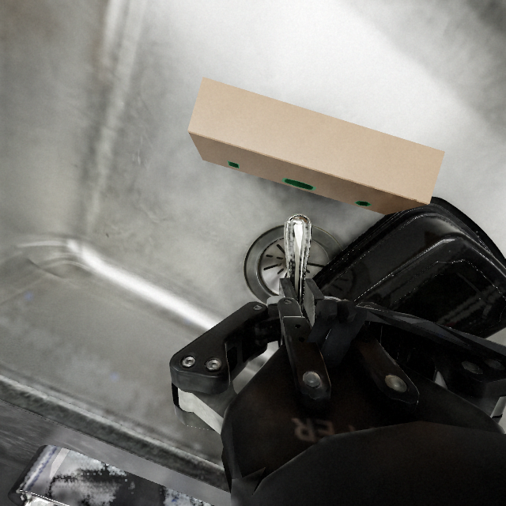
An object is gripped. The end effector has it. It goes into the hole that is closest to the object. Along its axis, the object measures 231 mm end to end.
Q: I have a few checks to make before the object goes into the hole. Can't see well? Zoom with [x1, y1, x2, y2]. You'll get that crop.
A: [230, 150, 430, 350]
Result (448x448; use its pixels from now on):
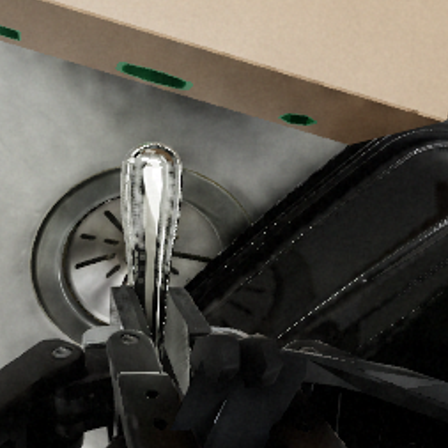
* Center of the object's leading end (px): (152, 141)
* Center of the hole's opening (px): (153, 76)
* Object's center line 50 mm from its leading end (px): (148, 286)
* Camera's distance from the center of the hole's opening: 16.8 cm
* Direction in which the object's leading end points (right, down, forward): [0.01, -0.99, -0.11]
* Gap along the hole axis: 20.0 mm

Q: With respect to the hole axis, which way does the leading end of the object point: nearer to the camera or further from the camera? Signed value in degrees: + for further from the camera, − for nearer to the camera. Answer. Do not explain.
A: -8

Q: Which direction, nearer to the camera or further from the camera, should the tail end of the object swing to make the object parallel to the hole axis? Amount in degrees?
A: Nearer, 8°

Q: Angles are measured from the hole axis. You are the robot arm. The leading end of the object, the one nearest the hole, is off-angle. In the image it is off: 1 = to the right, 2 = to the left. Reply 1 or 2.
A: 2

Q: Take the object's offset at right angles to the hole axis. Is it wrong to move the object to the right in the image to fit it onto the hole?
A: Yes

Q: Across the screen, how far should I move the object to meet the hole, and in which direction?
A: 5.6 mm to the left

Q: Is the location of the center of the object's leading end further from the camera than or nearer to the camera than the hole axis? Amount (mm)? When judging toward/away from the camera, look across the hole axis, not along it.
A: Further, 4.1 mm

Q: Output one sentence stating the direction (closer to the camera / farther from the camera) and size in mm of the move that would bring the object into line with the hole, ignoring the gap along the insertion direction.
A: Move it 4.1 mm closer to the camera.
